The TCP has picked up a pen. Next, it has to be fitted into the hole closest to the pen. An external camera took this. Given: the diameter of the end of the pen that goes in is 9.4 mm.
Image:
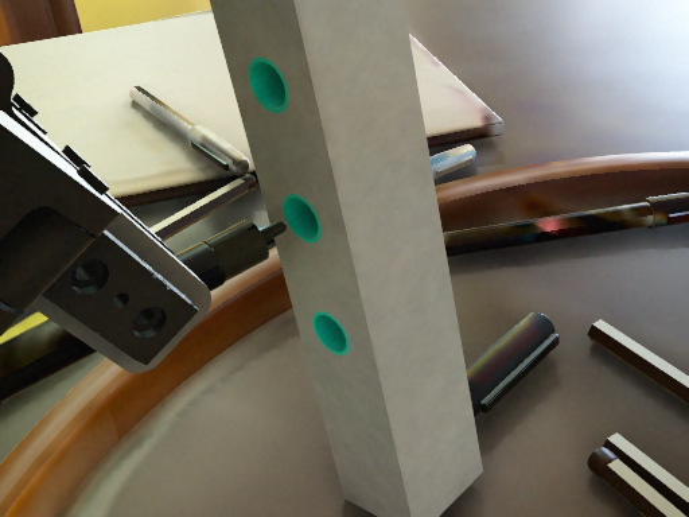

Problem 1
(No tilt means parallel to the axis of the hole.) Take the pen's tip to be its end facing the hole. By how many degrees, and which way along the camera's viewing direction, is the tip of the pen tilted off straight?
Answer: 13° toward the camera

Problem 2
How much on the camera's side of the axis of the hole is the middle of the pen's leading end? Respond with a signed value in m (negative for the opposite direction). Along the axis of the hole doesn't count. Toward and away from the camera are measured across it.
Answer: 0.0027

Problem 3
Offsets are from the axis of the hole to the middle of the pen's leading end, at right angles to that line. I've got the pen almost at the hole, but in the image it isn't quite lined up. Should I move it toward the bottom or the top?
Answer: bottom

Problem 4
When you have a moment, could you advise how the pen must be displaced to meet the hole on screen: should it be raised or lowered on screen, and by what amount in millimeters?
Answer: Lowered, 0.8 mm
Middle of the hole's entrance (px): [301, 218]
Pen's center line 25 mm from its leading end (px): [183, 277]
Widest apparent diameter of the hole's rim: 46 px
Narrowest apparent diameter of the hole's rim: 25 px
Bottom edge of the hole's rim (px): [313, 238]
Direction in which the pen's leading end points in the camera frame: [0.81, -0.45, 0.37]
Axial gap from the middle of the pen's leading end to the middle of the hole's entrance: 0.0060 m
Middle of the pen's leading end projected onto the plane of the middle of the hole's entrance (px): [305, 212]
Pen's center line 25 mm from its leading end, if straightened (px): [195, 280]
